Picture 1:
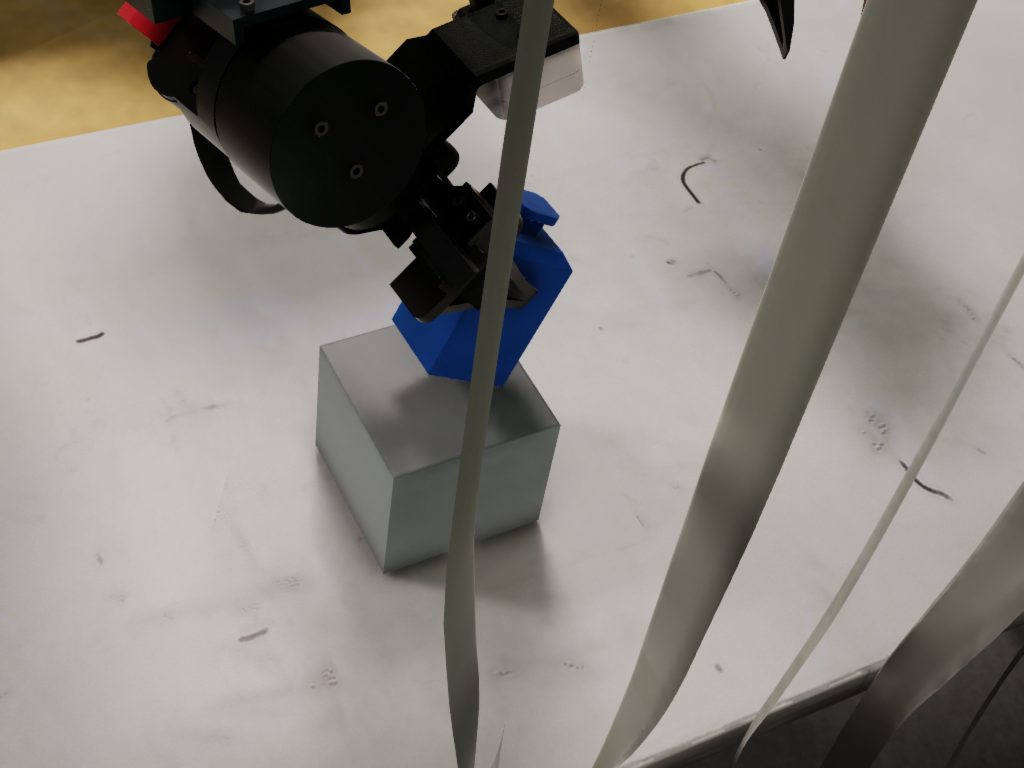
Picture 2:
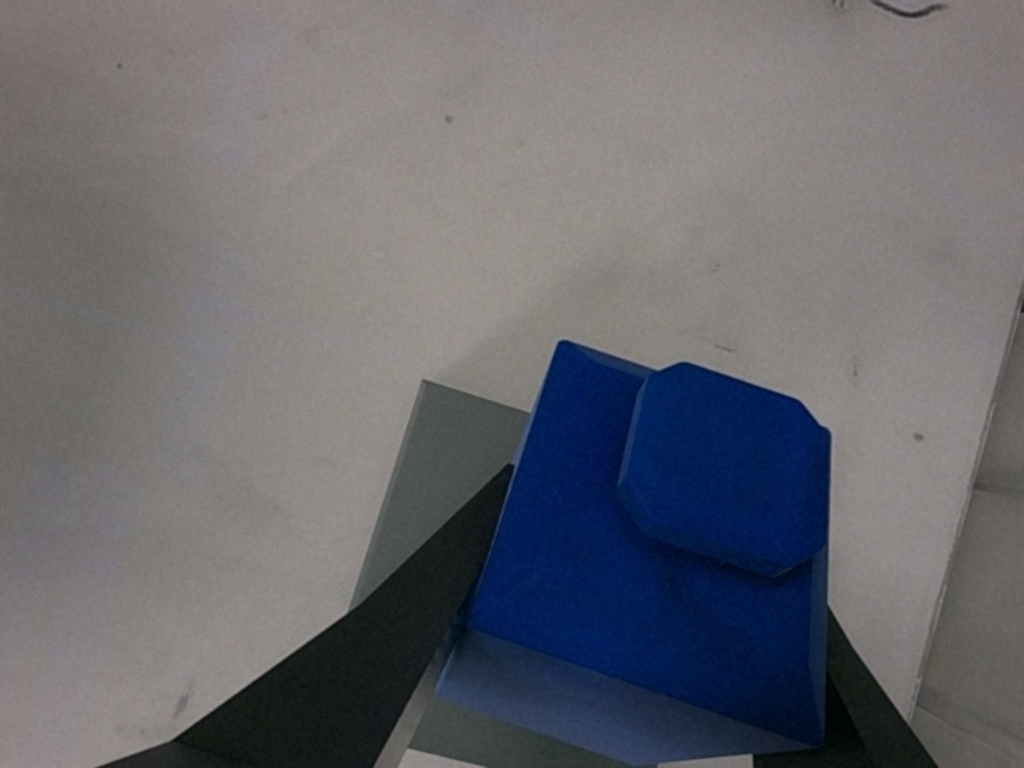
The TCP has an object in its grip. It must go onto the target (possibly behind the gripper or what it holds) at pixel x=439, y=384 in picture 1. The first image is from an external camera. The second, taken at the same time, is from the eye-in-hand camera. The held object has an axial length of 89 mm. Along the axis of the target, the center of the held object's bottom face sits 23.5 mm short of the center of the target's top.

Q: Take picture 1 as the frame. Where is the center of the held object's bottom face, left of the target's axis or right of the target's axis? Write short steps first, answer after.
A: Leading end at [446, 353], target at [439, 384]
Gap along the axis ≈ 23.5 mm
Pushed straight on, it lands at [442, 385]
Its miss has a component of 3.5 px right
Scale that way ≈ 2.01 px/mm
Offset = 3.5 / 2.01 = 1.7 mm
=> Right
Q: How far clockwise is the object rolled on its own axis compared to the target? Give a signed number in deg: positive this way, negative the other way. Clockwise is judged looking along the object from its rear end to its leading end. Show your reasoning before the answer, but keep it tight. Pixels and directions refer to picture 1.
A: Across its leading end, its midline runs from [409, 346] to [483, 360]
Matched to the target, that would run from [410, 348] to [482, 358]
So it's rolled about 4° clockwise
=> 4
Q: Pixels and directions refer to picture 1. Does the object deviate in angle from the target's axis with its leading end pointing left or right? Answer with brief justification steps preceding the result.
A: Leading end at [446, 353]
50 mm back along its center line: [495, 270]
If it were straight, that would be at [456, 281]
The difference has a component of 37.2 px right
At about 2.14 px/mm, that's 37.2 / 2.14 = 17.4 mm
Its rear end leans asin(17.4 / 50) = 20° that way, so its leading end points left
=> Left
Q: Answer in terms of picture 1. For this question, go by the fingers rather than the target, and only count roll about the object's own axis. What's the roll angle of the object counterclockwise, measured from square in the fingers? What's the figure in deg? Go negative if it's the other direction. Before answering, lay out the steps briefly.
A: Across its leading end, its midline runs from [409, 346] to [483, 360]
Square in the fingers, that would run from [409, 347] to [482, 359]
So it's rolled about 1° clockwise
=> -1
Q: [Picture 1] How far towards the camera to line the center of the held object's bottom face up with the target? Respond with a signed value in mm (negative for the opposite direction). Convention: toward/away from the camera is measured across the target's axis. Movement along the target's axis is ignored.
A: -0.4
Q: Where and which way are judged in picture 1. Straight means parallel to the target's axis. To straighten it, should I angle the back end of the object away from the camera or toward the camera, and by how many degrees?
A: Toward the camera, 22 degrees
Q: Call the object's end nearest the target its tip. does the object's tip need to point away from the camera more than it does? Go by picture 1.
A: yes
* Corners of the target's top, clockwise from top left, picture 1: [318, 344], [480, 299], [561, 424], [393, 478]
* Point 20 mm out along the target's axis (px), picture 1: [442, 357]
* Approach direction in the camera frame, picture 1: [-0.12, 0.65, 0.75]
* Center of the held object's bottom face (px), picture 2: [562, 622]
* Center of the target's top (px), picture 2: [536, 596]
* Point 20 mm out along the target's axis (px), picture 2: [552, 621]
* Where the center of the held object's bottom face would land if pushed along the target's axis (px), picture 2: [542, 592]
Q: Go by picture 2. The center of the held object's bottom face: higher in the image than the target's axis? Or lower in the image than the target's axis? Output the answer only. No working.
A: Higher
